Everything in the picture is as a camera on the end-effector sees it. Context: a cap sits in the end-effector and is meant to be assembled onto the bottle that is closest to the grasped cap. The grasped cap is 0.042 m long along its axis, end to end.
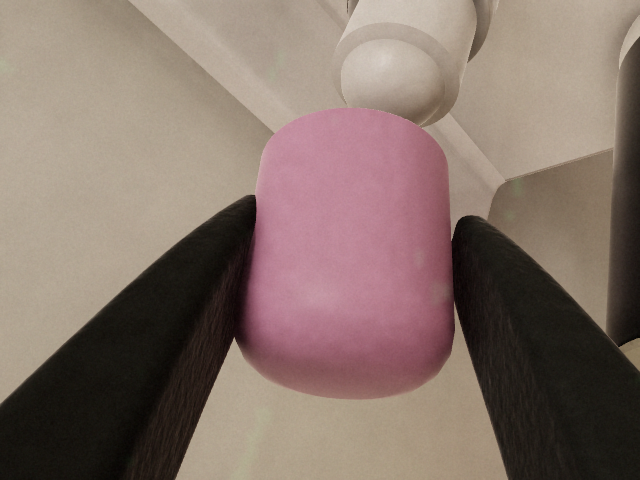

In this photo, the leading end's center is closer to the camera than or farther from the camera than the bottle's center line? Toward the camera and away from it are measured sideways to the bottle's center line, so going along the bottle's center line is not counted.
closer
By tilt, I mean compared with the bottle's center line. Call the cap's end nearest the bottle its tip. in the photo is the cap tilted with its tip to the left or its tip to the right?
left
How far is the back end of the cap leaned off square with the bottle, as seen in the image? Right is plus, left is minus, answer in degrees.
13°
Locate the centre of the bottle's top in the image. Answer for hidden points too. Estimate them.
(380, 114)
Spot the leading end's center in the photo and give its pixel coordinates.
(353, 175)
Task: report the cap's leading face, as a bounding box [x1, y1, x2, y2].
[260, 106, 448, 226]
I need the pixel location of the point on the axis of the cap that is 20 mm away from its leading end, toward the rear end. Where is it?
(347, 263)
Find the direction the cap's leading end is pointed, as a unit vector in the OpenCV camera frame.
[0.09, -0.85, 0.52]
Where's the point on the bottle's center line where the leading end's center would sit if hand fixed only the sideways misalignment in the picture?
(354, 184)
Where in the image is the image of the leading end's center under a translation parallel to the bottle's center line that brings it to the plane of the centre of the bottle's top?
(379, 105)
